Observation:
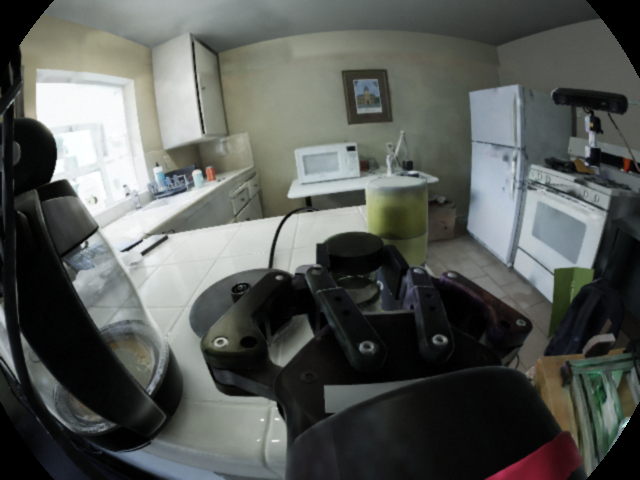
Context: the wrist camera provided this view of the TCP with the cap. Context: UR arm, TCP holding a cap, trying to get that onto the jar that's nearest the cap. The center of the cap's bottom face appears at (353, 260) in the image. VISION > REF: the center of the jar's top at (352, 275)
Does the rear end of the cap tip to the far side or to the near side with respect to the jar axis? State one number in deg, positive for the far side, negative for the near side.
1
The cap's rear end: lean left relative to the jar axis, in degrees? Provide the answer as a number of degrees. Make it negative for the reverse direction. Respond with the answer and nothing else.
-1
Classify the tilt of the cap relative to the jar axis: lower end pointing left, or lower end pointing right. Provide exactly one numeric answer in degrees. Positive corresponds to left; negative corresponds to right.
1
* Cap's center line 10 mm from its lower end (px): (352, 248)
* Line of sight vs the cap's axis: 61°
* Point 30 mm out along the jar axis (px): (349, 239)
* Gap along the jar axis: 12.0 mm
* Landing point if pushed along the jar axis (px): (354, 274)
